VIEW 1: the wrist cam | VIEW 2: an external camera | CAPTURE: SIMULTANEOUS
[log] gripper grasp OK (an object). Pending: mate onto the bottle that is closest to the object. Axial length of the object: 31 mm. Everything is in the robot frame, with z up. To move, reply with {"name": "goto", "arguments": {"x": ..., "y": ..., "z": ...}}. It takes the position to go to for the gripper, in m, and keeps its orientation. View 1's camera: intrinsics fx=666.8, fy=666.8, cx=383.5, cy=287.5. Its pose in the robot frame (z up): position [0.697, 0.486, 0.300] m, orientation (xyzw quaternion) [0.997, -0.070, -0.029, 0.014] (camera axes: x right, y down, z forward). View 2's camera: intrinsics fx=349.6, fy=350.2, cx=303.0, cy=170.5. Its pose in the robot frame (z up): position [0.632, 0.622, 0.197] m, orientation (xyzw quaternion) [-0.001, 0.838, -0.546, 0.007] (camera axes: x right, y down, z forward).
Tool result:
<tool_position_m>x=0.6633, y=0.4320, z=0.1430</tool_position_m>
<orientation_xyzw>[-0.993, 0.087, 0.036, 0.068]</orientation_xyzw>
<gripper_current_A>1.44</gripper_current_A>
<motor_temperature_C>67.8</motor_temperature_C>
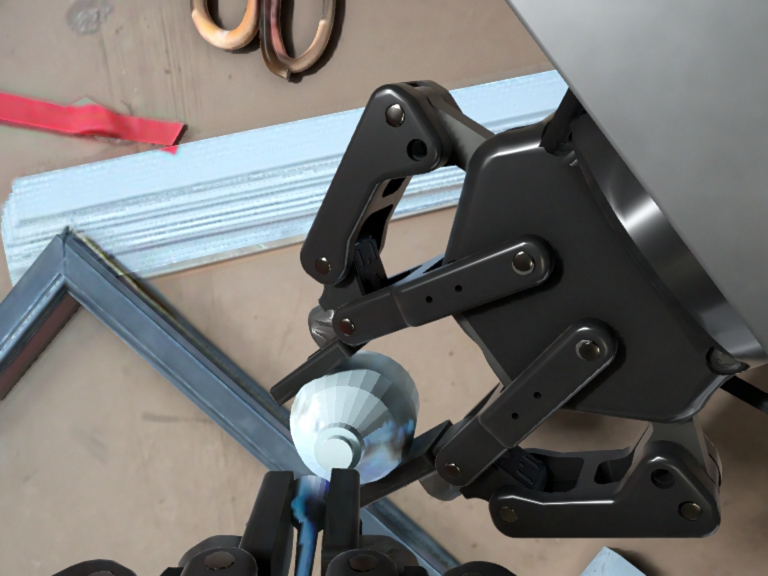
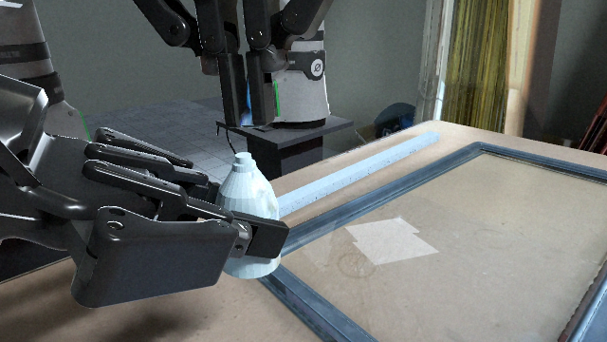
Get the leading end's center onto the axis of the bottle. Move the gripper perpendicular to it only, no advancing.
{"name": "goto", "arguments": {"x": 0.6677, "y": 0.4371, "z": 0.1430}}

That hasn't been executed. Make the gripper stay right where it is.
{"name": "goto", "arguments": {"x": 0.6633, "y": 0.4320, "z": 0.1430}}
